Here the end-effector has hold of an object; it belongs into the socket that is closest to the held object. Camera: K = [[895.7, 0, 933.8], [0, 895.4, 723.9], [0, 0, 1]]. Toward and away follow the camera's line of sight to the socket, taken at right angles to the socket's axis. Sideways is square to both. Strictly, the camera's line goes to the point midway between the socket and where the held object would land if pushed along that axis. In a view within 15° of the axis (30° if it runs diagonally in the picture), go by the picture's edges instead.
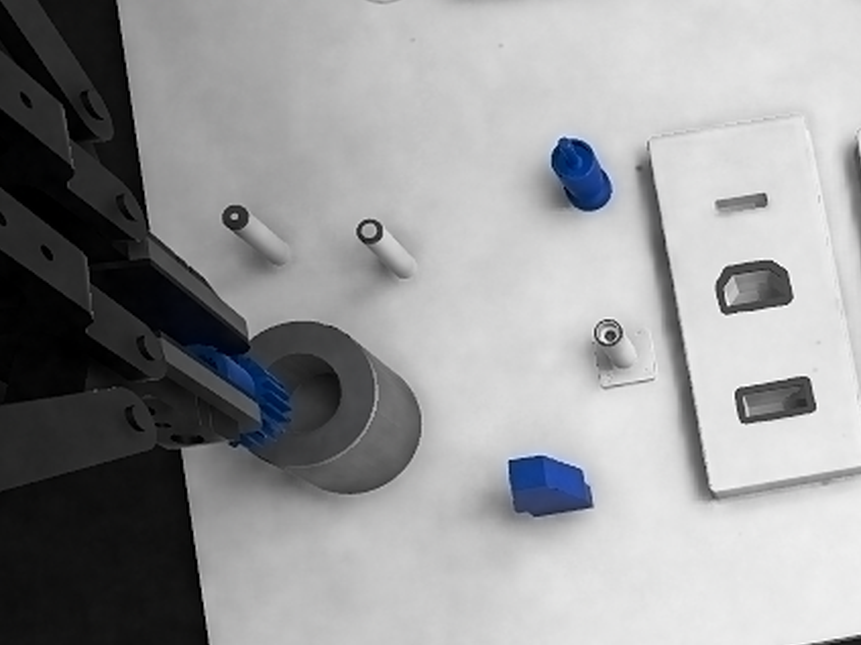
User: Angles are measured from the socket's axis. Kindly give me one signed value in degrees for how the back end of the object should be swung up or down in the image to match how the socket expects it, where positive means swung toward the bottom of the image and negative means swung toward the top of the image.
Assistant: +5°

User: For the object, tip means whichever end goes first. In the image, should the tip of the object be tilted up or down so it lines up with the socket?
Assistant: up

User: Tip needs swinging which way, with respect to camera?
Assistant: Toward the camera.

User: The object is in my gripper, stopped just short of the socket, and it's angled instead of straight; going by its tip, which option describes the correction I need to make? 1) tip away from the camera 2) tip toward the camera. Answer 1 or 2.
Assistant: 2

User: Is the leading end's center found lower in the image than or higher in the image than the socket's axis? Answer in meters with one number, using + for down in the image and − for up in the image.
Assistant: 0.0113

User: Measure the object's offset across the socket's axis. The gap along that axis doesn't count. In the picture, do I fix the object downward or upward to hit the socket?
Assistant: Fix it upward in the picture.
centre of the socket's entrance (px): (299, 393)
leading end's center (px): (247, 409)
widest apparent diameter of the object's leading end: 90 px
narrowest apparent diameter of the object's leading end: 78 px
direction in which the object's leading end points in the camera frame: [-0.13, 0.09, 0.99]
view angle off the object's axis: 36 degrees
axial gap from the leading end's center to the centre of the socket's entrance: 0.0131 m
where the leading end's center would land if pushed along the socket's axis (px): (281, 428)
